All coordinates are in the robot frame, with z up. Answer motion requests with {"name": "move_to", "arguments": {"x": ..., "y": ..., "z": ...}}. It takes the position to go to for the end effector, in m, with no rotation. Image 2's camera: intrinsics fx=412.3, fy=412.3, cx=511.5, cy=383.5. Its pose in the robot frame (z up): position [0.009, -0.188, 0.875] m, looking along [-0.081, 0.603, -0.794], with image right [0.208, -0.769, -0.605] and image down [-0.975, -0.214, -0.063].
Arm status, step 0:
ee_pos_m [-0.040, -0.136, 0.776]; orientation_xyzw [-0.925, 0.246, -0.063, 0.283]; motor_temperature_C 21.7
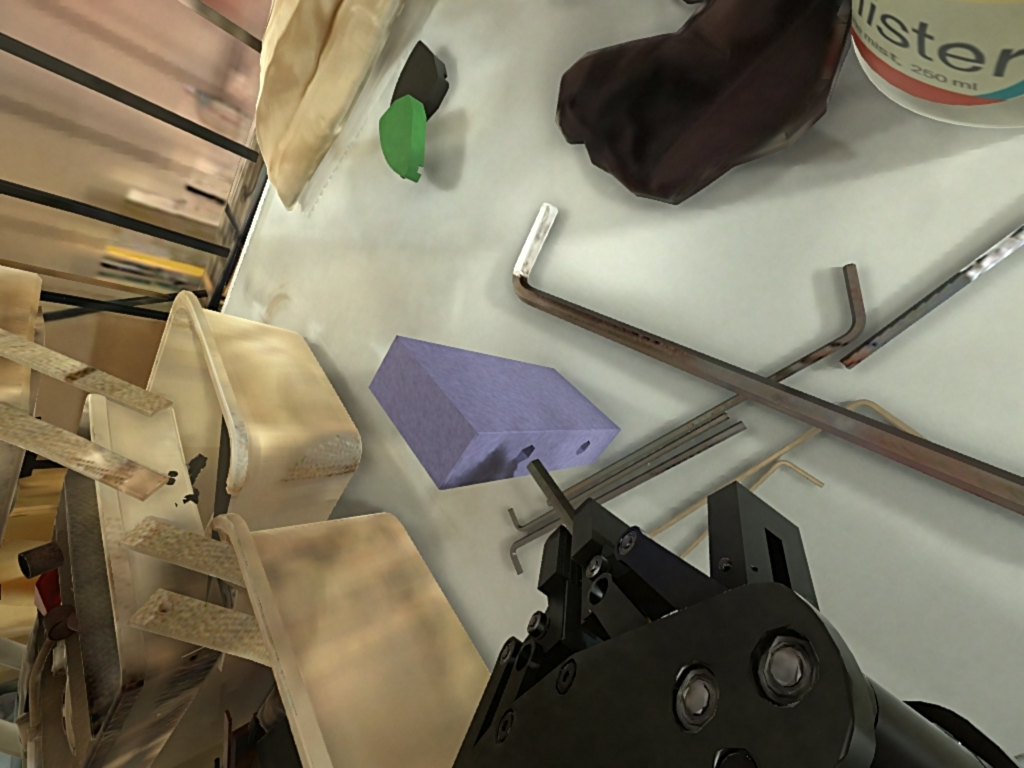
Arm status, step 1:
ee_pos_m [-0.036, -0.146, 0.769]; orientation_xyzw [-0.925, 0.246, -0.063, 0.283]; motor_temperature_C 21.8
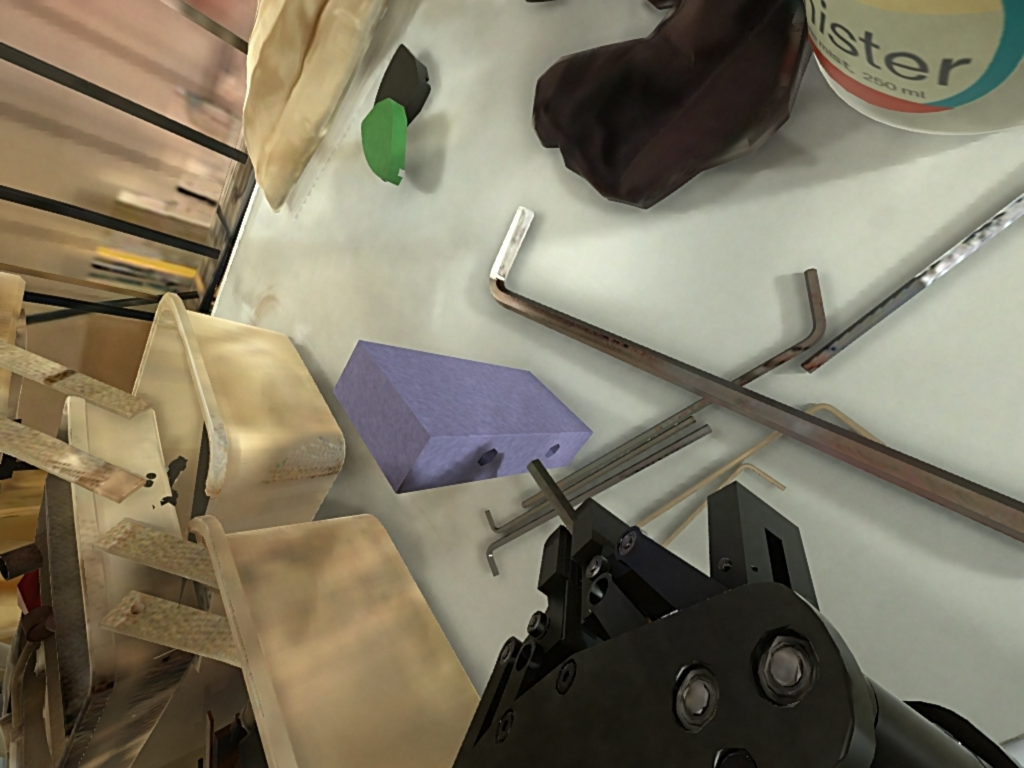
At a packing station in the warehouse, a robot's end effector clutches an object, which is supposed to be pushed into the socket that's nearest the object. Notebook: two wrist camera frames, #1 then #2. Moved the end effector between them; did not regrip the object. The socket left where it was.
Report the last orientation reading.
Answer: [-0.925, 0.246, -0.063, 0.283]

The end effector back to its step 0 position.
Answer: {"name": "move_to", "arguments": {"x": -0.040, "y": -0.136, "z": 0.776}}

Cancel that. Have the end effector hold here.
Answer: {"name": "move_to", "arguments": {"x": -0.036, "y": -0.146, "z": 0.769}}
